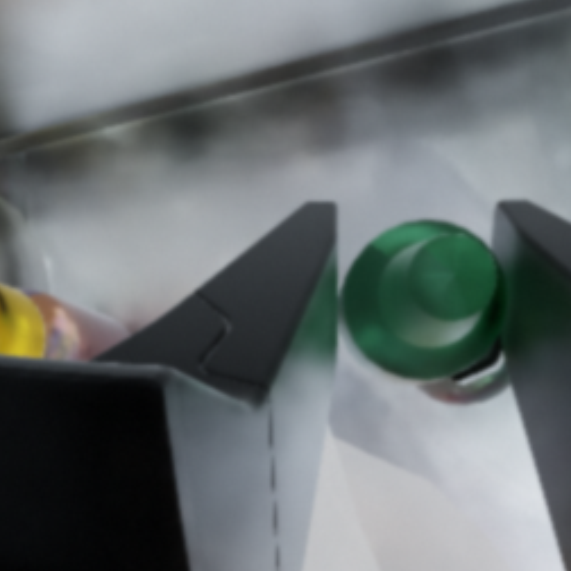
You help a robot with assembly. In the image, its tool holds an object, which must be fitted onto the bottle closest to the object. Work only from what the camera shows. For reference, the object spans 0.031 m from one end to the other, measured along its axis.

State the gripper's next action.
Swing the object's top 14 degrees left, pivoting on its lower end. Shift the object 5 mm right and 1 mm down in the image. Then guide it straight on.
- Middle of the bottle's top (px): (456, 326)
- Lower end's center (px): (412, 310)
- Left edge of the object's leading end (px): (335, 311)
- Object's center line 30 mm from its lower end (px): (438, 272)
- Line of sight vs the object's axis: 9 degrees
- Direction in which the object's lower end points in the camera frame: [0.02, 0.40, 0.92]
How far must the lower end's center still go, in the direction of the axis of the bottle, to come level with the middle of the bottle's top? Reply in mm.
Unclear from nearly end-on: about 2 to 16 mm. A look from the side would help.
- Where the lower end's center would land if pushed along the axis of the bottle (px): (424, 320)
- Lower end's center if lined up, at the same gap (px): (447, 317)
